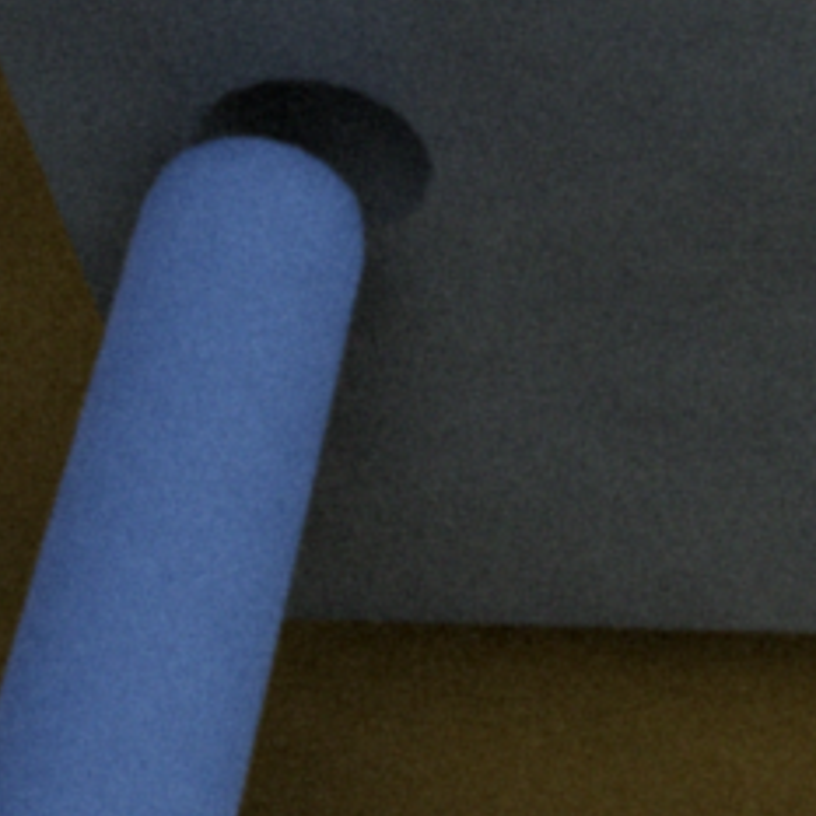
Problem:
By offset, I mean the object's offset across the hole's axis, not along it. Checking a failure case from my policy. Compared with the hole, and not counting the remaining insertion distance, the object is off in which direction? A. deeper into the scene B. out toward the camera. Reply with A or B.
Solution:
A
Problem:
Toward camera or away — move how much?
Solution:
1.2 mm toward the camera.
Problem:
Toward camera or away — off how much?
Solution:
1.2 mm away from the camera.
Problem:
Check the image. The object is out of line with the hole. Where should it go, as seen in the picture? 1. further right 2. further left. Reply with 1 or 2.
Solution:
1
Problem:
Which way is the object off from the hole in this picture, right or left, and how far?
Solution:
Left, 2.3 mm
